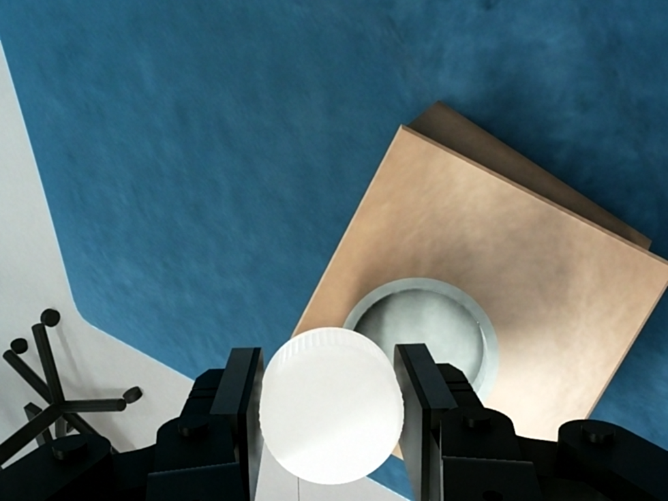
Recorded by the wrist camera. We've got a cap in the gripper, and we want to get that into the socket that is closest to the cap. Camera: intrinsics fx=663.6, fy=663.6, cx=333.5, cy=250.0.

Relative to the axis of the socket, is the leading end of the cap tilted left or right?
left

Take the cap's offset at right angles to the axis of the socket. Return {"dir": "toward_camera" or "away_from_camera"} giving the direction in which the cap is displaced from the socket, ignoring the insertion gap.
{"dir": "away_from_camera"}

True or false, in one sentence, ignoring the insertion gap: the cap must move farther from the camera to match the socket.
False, it must not move farther from the camera.

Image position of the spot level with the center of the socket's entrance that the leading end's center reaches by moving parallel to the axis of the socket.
x=338, y=364

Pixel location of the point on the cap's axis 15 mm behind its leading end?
x=332, y=416

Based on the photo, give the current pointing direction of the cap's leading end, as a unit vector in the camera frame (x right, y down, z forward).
[-0.05, -0.10, 0.99]

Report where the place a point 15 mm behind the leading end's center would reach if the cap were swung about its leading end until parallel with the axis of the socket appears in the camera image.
x=322, y=417

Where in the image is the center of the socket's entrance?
x=417, y=357

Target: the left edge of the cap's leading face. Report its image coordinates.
x=261, y=388

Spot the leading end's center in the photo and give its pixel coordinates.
x=329, y=394

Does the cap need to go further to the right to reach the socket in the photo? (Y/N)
Y

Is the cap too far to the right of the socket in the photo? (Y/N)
N

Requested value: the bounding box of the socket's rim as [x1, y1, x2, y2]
[348, 288, 487, 424]

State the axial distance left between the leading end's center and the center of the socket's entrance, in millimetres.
25 mm

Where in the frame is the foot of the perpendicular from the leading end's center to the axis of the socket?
x=420, y=385

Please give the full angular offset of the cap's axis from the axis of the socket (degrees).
8 degrees
